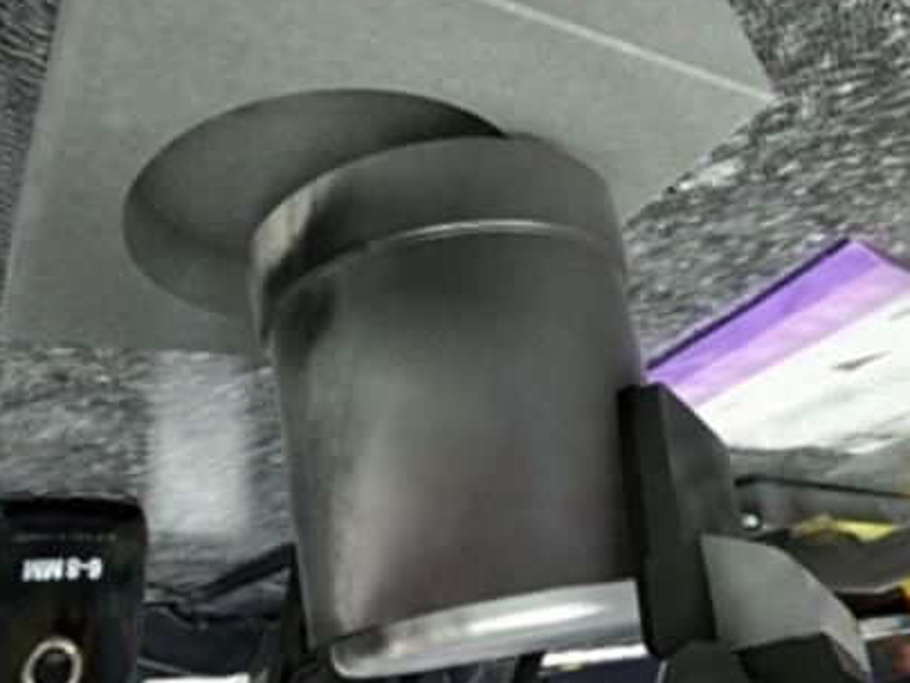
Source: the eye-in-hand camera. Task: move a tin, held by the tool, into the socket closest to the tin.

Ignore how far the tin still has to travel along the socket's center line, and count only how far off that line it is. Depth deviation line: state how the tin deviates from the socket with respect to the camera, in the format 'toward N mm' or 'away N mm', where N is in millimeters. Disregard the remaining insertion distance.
away 8.4 mm
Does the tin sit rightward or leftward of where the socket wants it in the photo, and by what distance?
Rightward, 18.4 mm
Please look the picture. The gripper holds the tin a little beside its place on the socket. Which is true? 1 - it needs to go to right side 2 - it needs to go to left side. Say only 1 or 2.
2
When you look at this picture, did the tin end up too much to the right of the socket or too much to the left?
right
